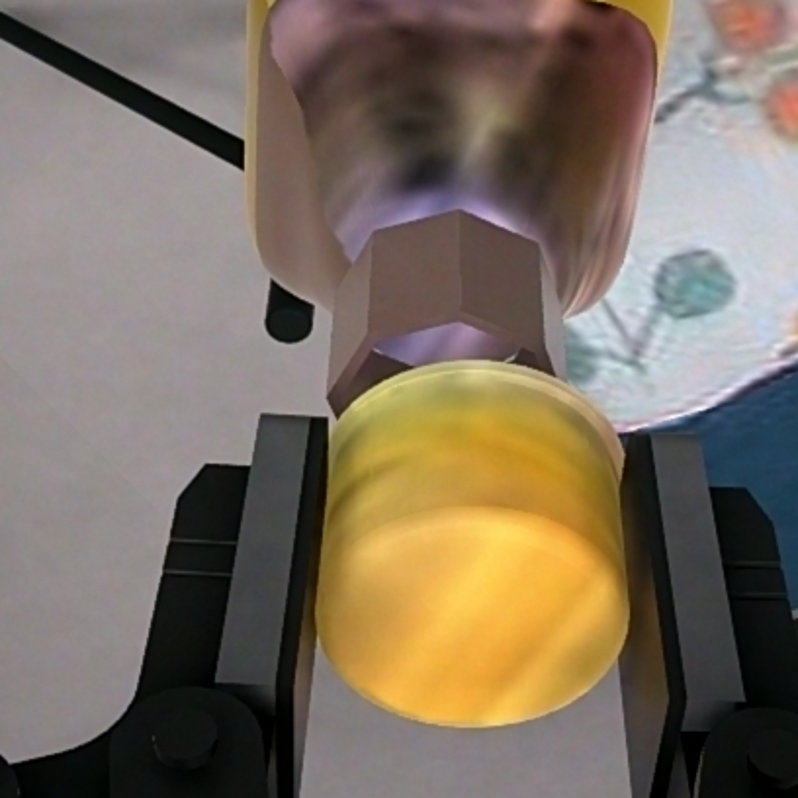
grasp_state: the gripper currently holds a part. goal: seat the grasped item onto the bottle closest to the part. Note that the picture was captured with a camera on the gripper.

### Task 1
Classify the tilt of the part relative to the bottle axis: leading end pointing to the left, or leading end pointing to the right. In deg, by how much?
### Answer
0.3 deg right
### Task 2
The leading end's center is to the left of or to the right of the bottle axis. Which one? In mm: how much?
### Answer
3 mm right
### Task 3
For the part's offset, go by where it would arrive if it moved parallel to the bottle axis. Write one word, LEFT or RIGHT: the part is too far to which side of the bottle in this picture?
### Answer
RIGHT
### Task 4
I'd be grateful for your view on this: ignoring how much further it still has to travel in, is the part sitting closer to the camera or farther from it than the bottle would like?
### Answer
farther
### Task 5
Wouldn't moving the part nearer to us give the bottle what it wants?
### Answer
Yes
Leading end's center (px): (473, 476)
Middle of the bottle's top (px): (448, 405)
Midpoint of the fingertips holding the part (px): (475, 529)
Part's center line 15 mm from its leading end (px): (473, 579)
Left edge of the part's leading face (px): (320, 476)
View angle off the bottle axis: 41.9 deg
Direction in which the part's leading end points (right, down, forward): [-0.03, -0.62, 0.79]
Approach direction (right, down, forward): [-0.04, -0.63, 0.77]
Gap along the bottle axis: 9 mm
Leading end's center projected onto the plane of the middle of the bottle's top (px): (473, 417)
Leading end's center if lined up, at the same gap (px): (448, 463)
